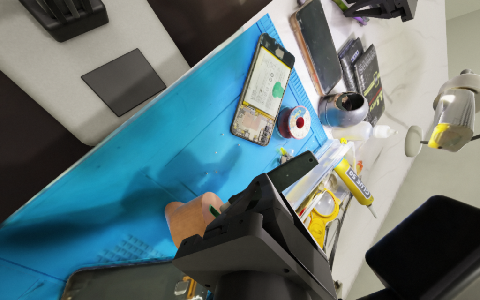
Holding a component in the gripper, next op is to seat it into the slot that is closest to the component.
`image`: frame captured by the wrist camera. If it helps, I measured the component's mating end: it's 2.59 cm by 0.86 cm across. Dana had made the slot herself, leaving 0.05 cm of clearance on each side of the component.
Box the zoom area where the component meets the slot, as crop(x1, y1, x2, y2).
crop(180, 140, 300, 260)
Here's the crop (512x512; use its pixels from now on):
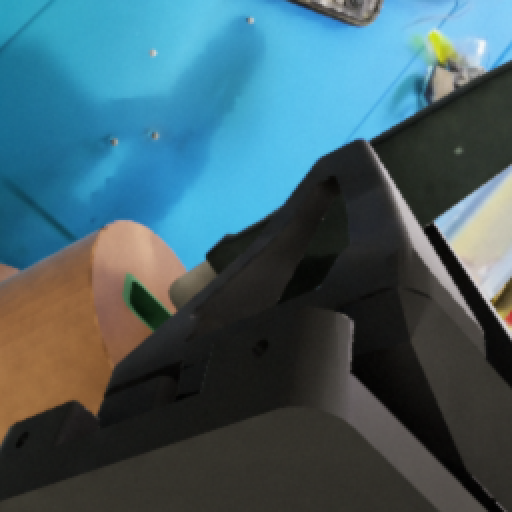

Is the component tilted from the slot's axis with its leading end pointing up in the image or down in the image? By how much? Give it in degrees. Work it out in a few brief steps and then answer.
Leading end at [185, 320]
50 mm back along its center line: [336, 223]
If it were straight, that would be at [346, 241]
The difference has a component of 21.1 px up in the image
At about 4.04 px/mm, that's 21.1 / 4.04 = 5.2 mm
Its rear end leans asin(5.2 / 50) = 6° that way, so its leading end points down in the image
=> down, 6 deg

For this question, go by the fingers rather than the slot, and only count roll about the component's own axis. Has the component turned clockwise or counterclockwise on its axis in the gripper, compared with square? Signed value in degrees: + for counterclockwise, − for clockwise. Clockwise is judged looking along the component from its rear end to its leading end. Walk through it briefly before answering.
Across its leading end, its midline runs from [164, 293] to [205, 348]
Square in the fingers, that would run from [162, 299] to [206, 341]
So it's rolled about 16° clockwise
=> -16

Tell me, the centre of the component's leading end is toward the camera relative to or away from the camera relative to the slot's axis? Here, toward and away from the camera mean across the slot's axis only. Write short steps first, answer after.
Leading end at [185, 320], slot at [161, 321]
Gap along the axis ≈ 3.7 mm
Pushed straight in, it lands at [173, 326]
Its miss has a component of 10.0 px away from the camera
Scale that way ≈ 1.79 px/mm
Offset = 10.0 / 1.79 = 5.6 mm
=> away

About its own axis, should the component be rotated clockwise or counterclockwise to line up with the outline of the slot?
counterclockwise

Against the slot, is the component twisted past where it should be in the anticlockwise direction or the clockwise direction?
clockwise

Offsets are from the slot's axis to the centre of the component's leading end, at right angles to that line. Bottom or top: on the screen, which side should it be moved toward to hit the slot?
top

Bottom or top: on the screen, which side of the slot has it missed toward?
bottom

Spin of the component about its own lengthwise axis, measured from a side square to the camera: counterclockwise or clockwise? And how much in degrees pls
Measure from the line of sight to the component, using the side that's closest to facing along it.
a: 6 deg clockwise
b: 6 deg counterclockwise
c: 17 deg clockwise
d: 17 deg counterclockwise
d
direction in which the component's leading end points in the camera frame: [-0.80, 0.57, 0.19]
